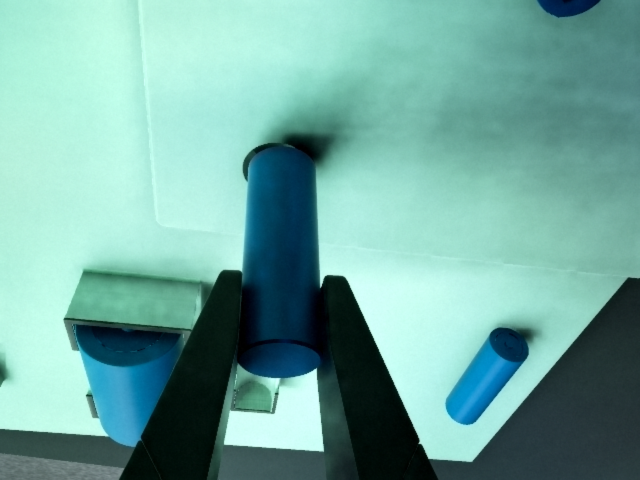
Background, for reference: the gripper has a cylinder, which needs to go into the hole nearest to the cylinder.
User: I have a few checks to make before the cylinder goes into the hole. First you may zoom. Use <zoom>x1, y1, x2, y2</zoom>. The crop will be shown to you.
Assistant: <zoom>70, 40, 460, 430</zoom>
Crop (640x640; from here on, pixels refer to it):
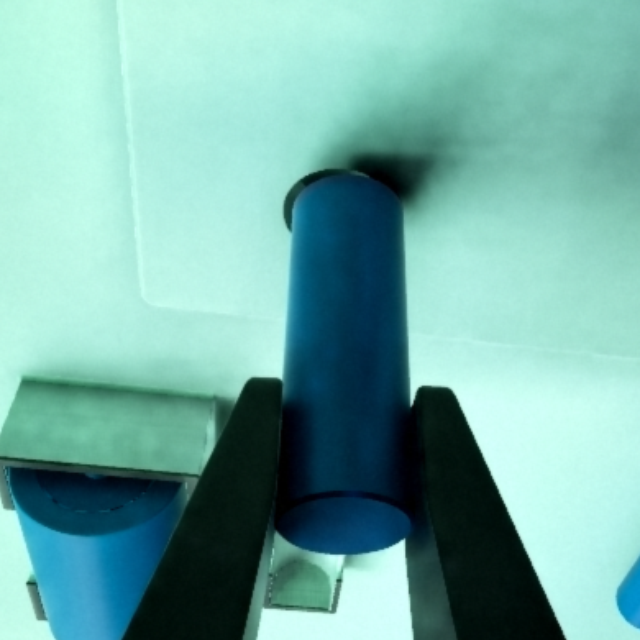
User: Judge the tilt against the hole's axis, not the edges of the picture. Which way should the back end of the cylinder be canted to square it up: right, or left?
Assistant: It should be canted left.
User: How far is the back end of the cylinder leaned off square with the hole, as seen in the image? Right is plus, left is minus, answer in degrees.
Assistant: 3°
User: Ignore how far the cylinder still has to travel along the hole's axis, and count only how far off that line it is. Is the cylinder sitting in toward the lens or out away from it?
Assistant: in
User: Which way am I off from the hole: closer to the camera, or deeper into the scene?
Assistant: Closer to the camera.
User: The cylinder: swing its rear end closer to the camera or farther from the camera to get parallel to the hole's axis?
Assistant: Closer
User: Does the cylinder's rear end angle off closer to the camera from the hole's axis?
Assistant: No
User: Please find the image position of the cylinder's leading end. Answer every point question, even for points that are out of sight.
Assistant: (348, 212)
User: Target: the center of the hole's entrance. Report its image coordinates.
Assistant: (339, 215)
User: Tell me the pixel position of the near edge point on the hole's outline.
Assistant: (343, 169)
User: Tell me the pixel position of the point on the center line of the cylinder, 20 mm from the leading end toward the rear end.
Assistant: (347, 321)
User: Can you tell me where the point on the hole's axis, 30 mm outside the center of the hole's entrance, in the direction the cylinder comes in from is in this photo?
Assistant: (326, 363)
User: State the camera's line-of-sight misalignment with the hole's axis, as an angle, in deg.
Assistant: 39
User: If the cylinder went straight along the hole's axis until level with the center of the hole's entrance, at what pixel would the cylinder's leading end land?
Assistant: (349, 197)
